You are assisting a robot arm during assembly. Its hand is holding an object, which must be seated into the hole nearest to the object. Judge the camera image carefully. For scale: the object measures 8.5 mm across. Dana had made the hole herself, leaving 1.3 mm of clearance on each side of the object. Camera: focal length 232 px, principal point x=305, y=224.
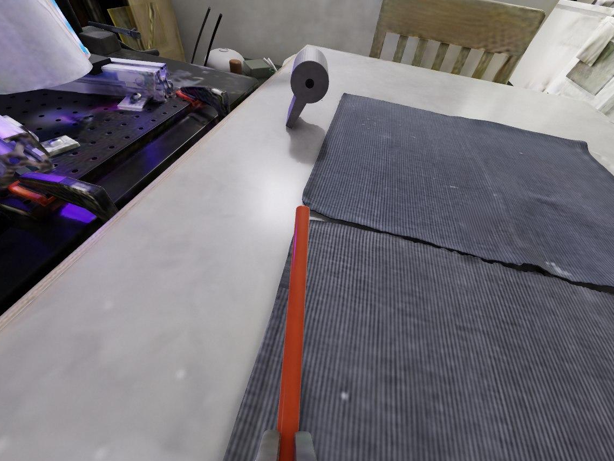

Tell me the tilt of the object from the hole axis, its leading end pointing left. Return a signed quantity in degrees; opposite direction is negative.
-0.7
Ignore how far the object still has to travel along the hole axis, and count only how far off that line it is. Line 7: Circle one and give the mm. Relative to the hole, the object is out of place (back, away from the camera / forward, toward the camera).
Forward, toward the camera, 6.3 mm
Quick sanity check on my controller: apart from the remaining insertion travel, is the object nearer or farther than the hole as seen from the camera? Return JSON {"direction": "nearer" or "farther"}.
{"direction": "nearer"}
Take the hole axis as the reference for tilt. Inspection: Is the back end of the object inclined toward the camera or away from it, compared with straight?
The back end is inclined 10.3° away from the camera.
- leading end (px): x=302, y=209
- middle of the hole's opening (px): x=309, y=83
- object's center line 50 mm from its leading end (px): x=297, y=292
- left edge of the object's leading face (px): x=295, y=208
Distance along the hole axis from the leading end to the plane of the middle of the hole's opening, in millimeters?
Can't tell exactly from this far: probably 209 to 245 mm. A closer look would settle it.
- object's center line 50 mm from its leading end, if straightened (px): x=298, y=285
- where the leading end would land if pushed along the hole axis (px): x=310, y=77
